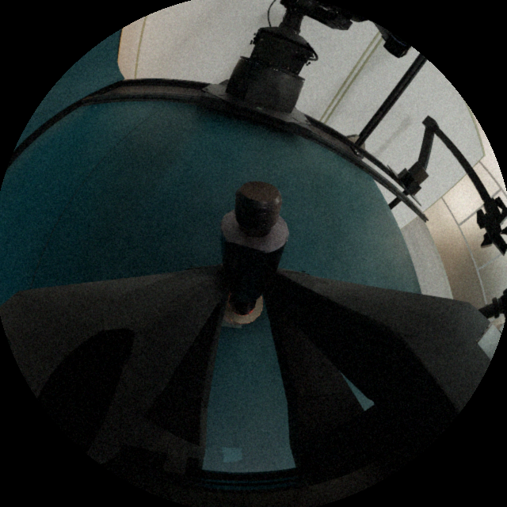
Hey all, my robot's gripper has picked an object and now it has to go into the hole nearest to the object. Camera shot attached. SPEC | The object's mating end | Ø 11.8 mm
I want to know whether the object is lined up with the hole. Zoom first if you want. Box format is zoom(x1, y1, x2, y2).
zoom(200, 230, 310, 340)
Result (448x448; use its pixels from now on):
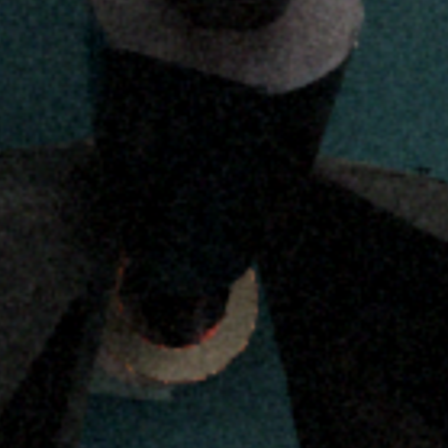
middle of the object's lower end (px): (182, 301)
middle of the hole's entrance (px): (173, 293)
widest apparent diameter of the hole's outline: 111 px
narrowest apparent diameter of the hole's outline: 103 px
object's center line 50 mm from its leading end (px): (219, 34)
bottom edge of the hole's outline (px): (172, 348)
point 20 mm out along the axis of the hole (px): (222, 254)
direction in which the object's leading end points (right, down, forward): [-0.10, 0.63, 0.77]
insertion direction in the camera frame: [-0.33, 0.46, 0.83]
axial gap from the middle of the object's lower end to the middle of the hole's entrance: 4.5 mm
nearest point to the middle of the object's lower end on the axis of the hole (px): (182, 285)
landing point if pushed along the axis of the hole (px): (173, 308)
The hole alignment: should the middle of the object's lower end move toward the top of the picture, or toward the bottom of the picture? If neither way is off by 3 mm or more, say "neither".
neither
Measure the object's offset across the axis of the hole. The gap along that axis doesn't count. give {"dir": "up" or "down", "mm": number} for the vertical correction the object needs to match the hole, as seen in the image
{"dir": "up", "mm": 2.2}
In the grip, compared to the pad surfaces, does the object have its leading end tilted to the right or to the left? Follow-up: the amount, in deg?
left, 1°
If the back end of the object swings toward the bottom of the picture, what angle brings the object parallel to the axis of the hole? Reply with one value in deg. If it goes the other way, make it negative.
10
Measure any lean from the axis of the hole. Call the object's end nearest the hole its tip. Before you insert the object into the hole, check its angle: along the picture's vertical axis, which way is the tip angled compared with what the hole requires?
Down
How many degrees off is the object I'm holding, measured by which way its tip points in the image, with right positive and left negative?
13°
